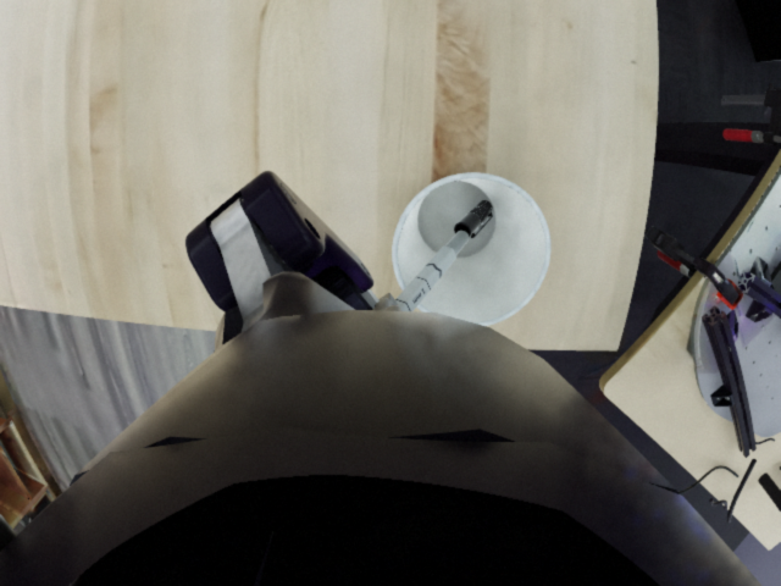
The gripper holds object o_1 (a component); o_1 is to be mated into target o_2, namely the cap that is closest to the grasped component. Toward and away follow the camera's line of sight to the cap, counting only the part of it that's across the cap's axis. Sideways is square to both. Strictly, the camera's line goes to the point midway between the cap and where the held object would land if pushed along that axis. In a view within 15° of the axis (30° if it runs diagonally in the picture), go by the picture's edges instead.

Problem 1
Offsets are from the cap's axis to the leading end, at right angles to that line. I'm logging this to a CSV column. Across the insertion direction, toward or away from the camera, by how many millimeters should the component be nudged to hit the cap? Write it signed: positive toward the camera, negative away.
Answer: -3.5

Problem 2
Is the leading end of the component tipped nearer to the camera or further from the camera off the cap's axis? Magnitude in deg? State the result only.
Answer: further, 4.2°
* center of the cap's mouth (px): (462, 231)
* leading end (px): (462, 236)
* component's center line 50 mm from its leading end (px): (431, 273)
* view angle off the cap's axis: 34.4°
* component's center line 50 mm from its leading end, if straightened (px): (426, 275)
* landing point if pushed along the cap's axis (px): (468, 230)
